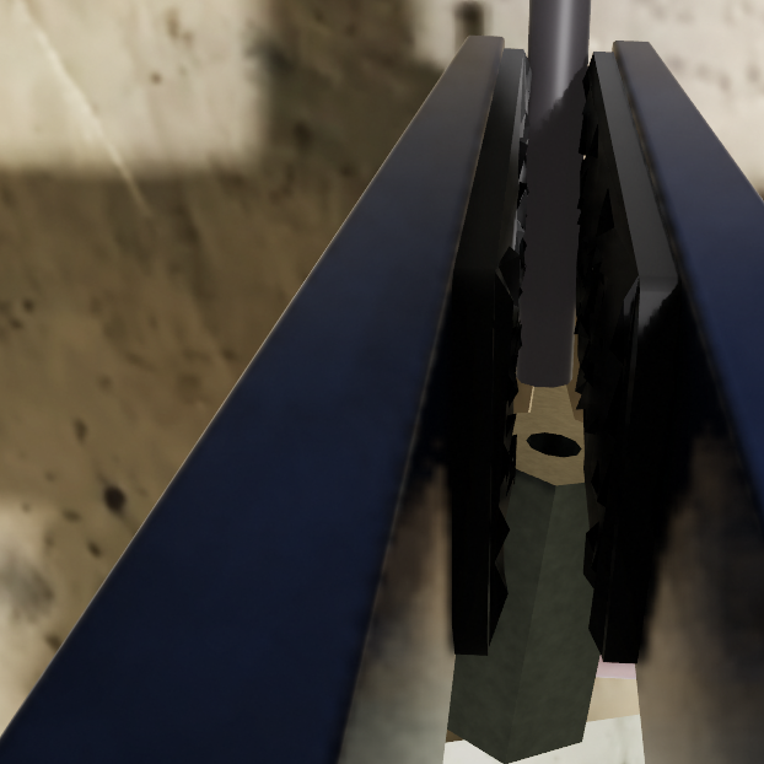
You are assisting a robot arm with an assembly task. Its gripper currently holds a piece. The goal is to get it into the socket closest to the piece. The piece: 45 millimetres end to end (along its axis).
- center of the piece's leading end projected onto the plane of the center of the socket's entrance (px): (528, 469)

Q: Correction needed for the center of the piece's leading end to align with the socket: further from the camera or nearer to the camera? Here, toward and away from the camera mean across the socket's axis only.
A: further

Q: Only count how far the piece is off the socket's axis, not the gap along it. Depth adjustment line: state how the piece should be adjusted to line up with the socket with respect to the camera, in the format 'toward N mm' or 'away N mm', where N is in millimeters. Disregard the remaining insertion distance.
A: away 8 mm
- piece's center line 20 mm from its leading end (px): (552, 191)
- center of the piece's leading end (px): (544, 377)

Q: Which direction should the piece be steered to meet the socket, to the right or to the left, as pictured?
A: It should be steered to the right.

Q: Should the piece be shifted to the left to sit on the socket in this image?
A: No
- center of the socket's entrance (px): (553, 444)
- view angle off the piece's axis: 70 deg
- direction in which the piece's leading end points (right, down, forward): [-0.03, 0.98, 0.21]

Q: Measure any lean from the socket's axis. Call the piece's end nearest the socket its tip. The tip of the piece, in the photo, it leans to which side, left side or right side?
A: right

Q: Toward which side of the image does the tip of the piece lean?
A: Right
